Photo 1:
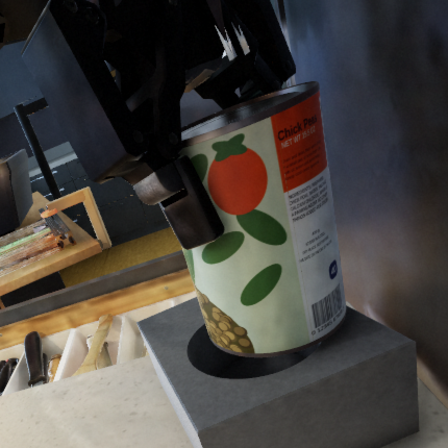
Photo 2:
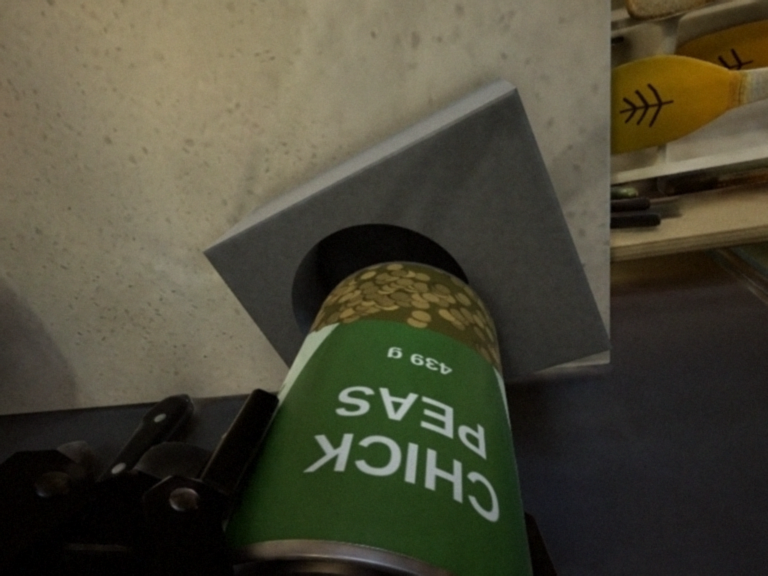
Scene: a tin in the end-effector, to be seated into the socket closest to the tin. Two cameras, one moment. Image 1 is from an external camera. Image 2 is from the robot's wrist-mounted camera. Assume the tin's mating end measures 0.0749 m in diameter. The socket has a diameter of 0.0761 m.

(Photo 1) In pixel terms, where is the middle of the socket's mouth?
[251, 336]
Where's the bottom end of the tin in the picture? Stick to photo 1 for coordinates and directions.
[273, 319]
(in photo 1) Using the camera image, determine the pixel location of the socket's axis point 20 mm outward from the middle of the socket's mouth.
[243, 306]
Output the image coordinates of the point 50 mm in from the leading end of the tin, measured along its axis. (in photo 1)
[255, 239]
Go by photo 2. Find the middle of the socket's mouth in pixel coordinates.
[380, 310]
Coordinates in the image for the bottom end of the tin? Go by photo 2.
[404, 341]
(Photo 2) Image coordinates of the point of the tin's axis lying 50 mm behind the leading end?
[389, 432]
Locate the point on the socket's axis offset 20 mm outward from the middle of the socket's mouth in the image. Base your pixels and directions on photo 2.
[373, 338]
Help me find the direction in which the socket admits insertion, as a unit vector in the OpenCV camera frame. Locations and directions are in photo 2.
[0.14, -0.48, 0.87]
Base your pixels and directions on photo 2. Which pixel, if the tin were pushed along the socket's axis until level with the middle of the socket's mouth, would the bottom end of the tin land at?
[405, 337]
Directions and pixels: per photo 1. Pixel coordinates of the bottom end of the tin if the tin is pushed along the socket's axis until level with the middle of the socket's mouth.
[274, 323]
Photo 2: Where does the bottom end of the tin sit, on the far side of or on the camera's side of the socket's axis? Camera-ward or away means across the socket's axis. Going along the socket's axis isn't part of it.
far side
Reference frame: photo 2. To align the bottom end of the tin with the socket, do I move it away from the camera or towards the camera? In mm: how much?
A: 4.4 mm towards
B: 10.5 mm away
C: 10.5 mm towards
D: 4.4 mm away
C
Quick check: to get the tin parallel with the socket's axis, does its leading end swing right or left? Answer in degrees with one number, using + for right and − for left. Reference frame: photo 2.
0
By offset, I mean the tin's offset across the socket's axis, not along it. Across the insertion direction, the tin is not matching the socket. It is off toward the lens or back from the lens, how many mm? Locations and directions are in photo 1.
Back from the lens, 8.9 mm.
